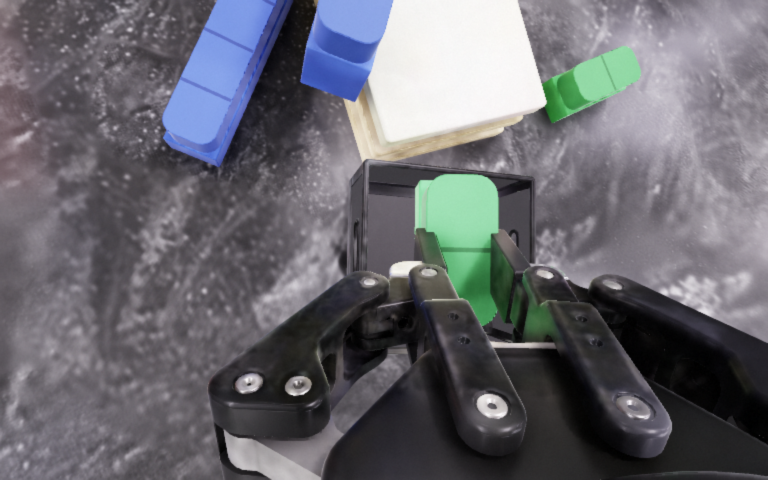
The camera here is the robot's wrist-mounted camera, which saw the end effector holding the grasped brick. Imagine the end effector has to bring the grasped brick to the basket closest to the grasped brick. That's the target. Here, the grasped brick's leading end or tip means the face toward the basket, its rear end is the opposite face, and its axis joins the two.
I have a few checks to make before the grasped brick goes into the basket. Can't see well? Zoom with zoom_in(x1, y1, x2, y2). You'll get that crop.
zoom_in(190, 0, 610, 420)
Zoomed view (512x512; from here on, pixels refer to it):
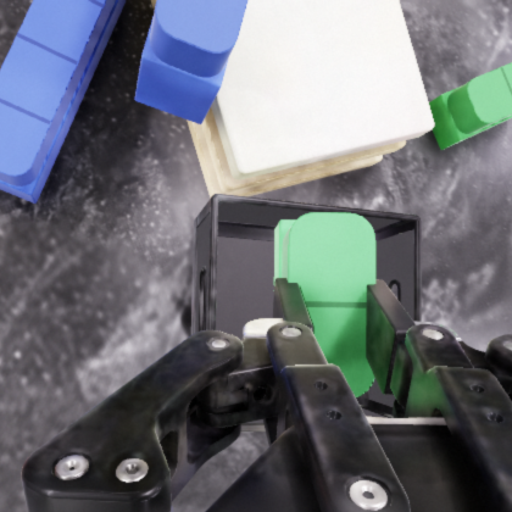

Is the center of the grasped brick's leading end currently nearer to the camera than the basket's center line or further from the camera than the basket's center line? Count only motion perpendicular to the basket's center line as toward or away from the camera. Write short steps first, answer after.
Leading end at (312, 307), basket at (322, 316)
Gap along the axis ≈ 36.9 mm
Pushed straight in, it lands at (280, 309)
Its miss has a component of 41.5 px nearer to the camera
Scale that way ≈ 1.97 px/mm
Offset = 41.5 / 1.97 = 21.1 mm
Final answer: Nearer

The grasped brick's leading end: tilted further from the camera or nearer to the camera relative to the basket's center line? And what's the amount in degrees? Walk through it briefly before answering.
If it were straight, the grasped brick would be seen about 24° from end-on
It's seen about 10° from end-on
Its rear end leans 24 - 10 = 14° nearer to the camera, so its leading end points further from the camera
Final answer: 14° further

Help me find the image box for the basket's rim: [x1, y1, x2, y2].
[211, 199, 418, 429]

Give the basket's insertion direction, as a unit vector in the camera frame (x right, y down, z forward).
[-0.26, 0.06, 0.96]

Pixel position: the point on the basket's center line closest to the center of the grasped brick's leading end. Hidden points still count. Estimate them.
(360, 315)

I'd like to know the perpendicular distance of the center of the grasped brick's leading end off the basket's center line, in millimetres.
21.5
